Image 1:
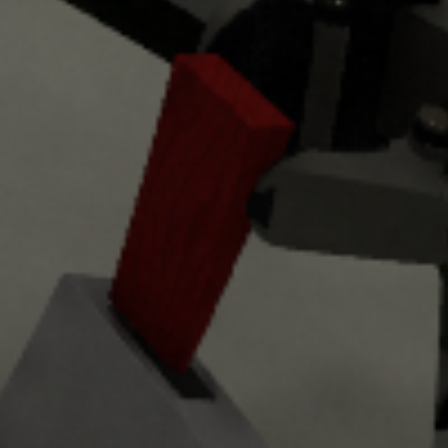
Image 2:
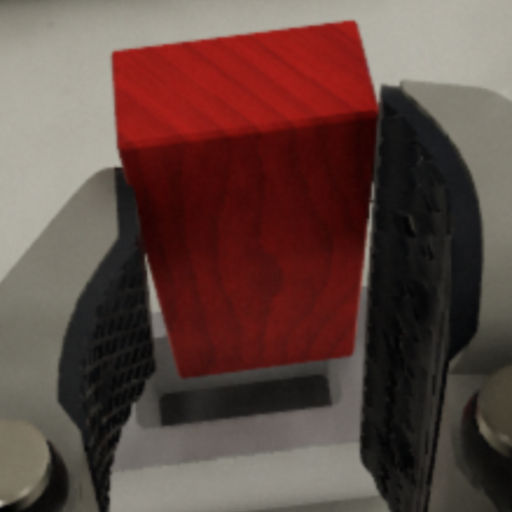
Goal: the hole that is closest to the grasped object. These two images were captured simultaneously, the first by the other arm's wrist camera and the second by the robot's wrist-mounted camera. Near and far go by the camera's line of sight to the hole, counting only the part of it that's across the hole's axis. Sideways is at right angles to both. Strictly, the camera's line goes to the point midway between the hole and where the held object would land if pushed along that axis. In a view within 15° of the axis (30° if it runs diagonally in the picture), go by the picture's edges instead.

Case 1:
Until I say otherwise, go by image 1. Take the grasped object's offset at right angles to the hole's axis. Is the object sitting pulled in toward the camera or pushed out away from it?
Pushed out away from the camera, 1 mm.

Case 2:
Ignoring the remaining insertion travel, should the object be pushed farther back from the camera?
No.

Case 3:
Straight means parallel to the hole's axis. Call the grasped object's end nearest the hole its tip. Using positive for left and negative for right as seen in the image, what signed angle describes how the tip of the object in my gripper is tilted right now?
-6.5°

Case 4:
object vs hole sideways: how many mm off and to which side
5 mm, left

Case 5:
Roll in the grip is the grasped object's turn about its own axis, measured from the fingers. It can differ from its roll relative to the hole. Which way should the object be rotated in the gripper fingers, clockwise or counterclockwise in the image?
Clockwise

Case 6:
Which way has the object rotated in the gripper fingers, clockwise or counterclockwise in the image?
Counterclockwise

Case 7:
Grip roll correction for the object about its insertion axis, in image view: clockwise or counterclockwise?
clockwise
